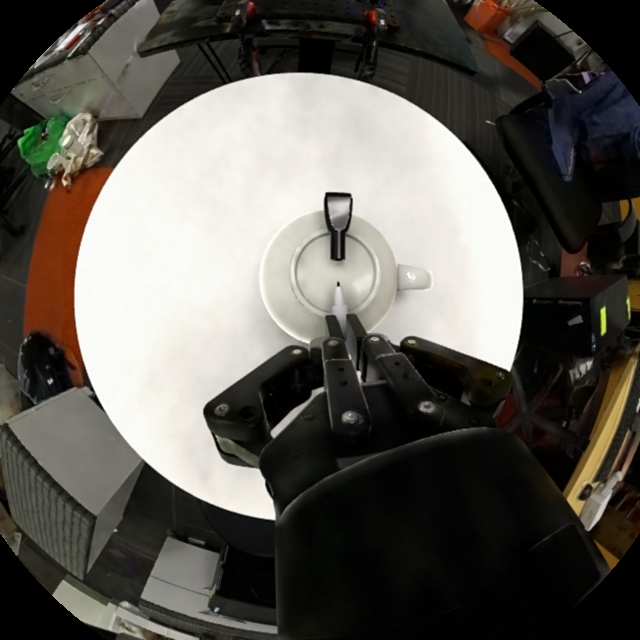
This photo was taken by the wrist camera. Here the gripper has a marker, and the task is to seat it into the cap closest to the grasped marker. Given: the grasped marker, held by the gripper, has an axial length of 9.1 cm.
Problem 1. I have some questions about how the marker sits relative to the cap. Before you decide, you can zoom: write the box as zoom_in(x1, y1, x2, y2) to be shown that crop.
zoom_in(290, 240, 390, 340)
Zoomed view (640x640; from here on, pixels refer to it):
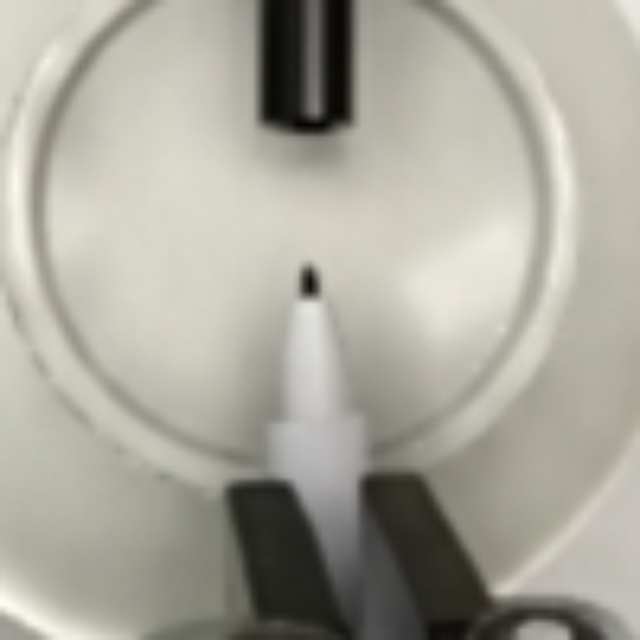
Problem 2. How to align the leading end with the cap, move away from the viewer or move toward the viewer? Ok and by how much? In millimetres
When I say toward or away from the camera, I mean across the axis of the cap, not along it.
Can't tell exactly from this view: somewhere between 5.0 mm toward and 15.0 mm away. A closer look or another angle would help.
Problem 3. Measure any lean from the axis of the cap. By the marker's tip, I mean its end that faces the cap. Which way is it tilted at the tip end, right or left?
left
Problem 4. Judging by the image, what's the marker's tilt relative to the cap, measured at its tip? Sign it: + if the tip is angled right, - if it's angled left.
-4°
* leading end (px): (307, 259)
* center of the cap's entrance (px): (306, 127)
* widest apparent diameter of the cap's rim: 73 px
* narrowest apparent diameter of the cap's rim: 10 px
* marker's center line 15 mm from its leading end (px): (315, 407)
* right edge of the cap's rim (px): (342, 128)
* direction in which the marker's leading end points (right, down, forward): [-0.06, -0.99, -0.14]
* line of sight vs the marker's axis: 90°
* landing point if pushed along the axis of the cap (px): (309, 123)
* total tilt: 5°
